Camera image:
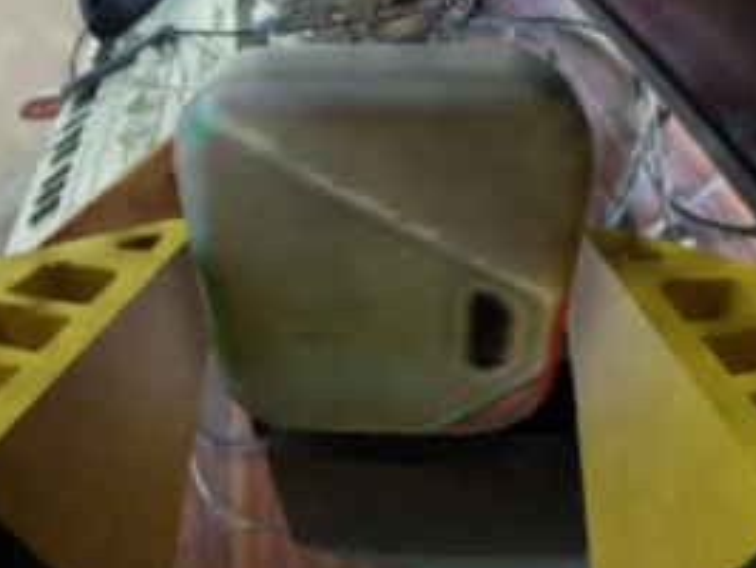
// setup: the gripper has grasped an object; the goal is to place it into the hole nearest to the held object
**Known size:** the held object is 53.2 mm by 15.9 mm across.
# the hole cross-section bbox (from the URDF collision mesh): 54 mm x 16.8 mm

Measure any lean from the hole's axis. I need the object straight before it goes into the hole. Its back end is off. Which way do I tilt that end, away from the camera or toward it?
Toward the camera.
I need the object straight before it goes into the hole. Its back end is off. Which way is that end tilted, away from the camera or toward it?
Away from the camera.
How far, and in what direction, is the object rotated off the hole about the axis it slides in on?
3 degrees counterclockwise
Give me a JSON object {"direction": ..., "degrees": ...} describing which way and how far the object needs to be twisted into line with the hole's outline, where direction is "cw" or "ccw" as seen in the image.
{"direction": "cw", "degrees": 3}
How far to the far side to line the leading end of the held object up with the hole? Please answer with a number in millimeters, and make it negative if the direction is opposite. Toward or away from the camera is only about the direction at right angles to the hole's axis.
12
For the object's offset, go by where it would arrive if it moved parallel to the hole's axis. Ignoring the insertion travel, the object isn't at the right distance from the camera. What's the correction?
Move it farther from the camera.
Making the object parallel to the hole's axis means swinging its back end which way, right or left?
right
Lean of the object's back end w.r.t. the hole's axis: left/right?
left
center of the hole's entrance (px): (559, 395)
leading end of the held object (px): (386, 405)
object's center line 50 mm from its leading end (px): (383, 162)
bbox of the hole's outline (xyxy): [411, 355, 701, 430]
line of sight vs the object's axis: 38 degrees
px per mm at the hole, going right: 5.3
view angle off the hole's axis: 34 degrees
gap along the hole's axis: 5 mm
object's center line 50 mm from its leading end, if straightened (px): (392, 195)
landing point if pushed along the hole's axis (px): (385, 418)
